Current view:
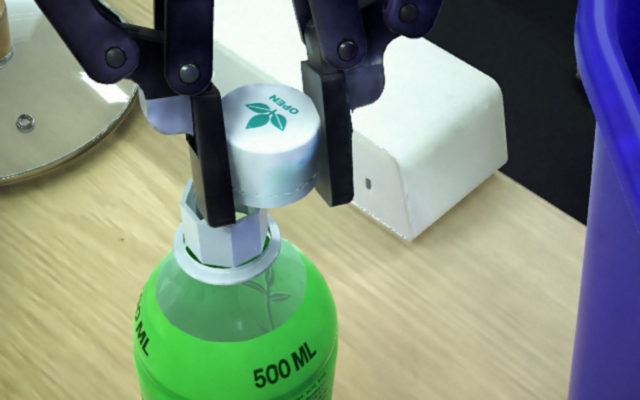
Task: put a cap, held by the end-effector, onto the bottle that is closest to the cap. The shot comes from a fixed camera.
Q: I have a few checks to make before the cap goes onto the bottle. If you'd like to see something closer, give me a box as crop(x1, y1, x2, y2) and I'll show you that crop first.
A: crop(140, 0, 460, 320)
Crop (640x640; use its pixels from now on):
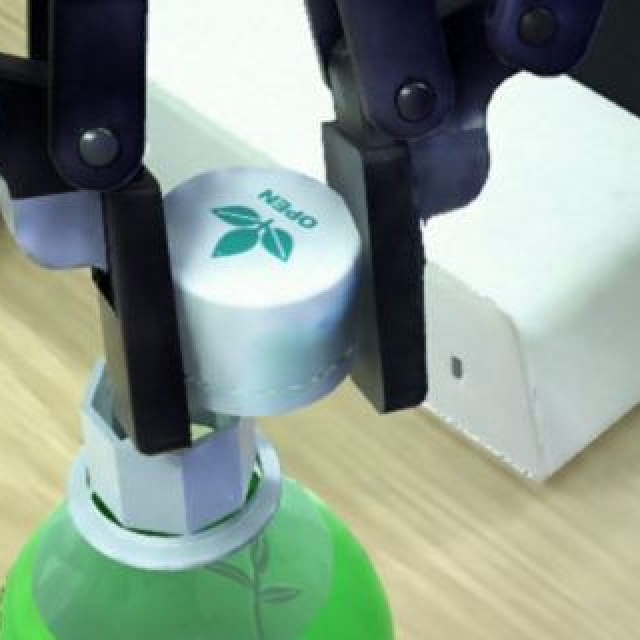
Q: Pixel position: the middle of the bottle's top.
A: (166, 392)
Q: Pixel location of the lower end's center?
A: (253, 343)
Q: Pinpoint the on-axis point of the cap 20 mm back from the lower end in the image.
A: (253, 235)
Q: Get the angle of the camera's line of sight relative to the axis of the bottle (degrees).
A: 44 deg
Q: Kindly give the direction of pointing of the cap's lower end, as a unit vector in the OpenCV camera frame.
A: [-0.04, 0.72, 0.70]
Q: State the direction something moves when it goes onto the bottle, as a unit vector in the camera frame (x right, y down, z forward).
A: [0.01, 0.69, 0.73]
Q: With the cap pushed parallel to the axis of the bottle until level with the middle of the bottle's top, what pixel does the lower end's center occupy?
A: (255, 377)
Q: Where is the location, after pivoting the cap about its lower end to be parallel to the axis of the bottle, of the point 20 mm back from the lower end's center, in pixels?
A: (246, 239)
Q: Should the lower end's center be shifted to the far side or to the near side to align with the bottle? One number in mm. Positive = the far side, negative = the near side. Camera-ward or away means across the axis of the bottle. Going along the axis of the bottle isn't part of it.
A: -2
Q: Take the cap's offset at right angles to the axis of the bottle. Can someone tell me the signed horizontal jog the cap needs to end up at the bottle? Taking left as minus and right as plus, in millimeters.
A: -13 mm
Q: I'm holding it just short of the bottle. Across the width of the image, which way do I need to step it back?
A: To the left.
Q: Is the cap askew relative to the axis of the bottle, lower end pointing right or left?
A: Left
